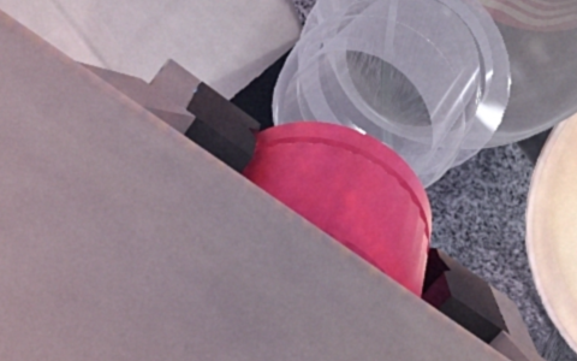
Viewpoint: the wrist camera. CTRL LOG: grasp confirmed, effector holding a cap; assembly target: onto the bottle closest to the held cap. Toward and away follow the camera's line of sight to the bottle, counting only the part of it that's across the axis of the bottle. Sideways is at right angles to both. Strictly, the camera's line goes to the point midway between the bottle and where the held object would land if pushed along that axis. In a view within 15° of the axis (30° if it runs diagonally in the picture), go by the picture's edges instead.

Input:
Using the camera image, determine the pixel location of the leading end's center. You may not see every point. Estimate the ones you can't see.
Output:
[320, 217]
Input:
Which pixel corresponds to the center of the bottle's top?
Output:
[355, 126]
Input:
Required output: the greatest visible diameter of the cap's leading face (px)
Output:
220 px
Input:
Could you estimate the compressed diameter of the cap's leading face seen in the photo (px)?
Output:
174 px
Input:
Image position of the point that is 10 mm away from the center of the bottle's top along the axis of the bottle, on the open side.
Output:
[325, 160]
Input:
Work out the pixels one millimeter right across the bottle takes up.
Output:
7.4
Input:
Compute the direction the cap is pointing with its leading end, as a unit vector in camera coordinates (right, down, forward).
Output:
[0.20, -0.60, 0.77]
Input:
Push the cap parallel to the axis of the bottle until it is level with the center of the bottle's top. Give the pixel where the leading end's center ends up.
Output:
[332, 202]
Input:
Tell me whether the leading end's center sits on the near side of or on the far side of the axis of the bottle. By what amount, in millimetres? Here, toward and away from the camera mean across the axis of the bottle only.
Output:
Far side, 12.6 mm
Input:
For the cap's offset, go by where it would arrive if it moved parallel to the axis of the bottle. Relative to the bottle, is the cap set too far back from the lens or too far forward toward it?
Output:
Too far back from the lens, 12.6 mm.
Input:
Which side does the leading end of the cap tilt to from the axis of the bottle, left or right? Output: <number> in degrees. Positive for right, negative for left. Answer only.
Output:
-13
